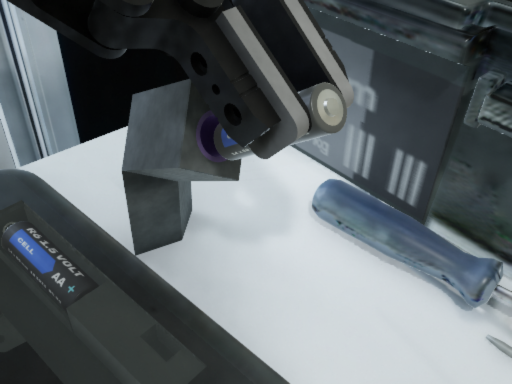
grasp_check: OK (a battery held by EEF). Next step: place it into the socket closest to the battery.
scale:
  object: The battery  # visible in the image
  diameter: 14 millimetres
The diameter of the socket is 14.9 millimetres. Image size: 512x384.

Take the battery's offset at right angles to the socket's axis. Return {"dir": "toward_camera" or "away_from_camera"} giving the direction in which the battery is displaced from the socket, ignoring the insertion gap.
{"dir": "away_from_camera"}
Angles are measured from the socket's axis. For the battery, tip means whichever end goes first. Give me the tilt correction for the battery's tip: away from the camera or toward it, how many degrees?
Toward the camera, 3°
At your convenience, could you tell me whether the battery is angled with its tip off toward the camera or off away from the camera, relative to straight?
Away
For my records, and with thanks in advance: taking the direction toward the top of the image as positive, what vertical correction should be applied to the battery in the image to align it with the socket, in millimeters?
+2.1 mm
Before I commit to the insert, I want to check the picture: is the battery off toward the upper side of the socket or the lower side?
It's off toward the lower side in the picture.
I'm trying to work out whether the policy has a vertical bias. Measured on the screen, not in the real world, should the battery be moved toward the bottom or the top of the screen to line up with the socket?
Top
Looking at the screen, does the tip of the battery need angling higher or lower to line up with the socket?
Higher
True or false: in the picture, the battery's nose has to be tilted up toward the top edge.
True
